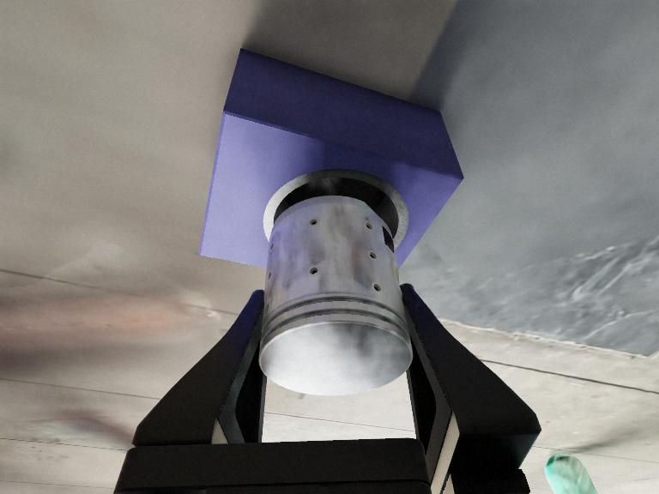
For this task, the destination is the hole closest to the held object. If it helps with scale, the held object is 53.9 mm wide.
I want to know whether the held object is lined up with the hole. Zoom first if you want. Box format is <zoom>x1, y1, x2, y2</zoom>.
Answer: <zoom>180, 100, 460, 380</zoom>
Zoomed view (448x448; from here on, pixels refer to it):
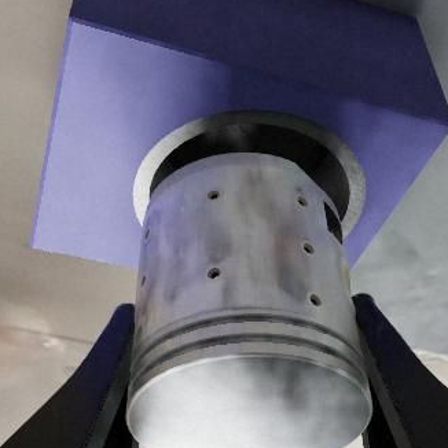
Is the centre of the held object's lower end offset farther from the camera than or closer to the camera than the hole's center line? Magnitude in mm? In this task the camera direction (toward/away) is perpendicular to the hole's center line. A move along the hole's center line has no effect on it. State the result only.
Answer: 5.6 mm farther
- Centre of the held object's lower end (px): (241, 227)
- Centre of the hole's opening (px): (249, 202)
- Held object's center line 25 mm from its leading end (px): (244, 299)
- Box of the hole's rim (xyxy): [149, 124, 349, 266]
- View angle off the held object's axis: 47°
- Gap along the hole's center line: 3.8 mm
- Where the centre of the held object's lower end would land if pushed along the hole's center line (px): (240, 217)
